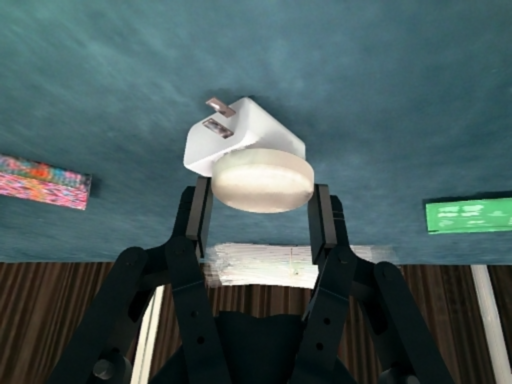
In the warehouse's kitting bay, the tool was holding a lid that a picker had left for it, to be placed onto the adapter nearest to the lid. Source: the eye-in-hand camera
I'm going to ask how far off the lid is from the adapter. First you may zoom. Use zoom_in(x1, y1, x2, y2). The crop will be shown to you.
zoom_in(110, 20, 360, 270)
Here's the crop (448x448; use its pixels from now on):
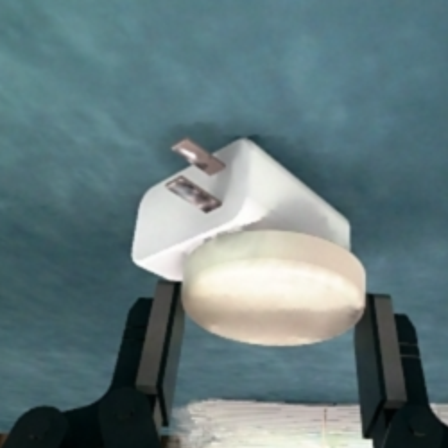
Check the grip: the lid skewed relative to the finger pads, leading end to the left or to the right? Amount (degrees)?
0°
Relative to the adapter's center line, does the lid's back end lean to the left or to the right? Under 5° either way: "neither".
neither
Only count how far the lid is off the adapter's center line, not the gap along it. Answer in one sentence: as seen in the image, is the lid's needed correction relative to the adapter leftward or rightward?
Its needed correction is leftward.
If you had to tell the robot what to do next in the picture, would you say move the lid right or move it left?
I'd say move it left.
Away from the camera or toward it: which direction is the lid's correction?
Away from the camera.
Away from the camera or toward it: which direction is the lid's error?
Toward the camera.
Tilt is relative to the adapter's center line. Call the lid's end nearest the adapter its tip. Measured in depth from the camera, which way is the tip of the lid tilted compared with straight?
Away from the camera
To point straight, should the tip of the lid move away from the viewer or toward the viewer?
toward
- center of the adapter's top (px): (240,278)
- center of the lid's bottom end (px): (273,278)
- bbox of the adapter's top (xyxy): [132, 222, 344, 318]
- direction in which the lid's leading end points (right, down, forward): [0.05, -0.90, 0.42]
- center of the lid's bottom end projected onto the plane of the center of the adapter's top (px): (274,272)
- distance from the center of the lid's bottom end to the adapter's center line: 11.9 mm
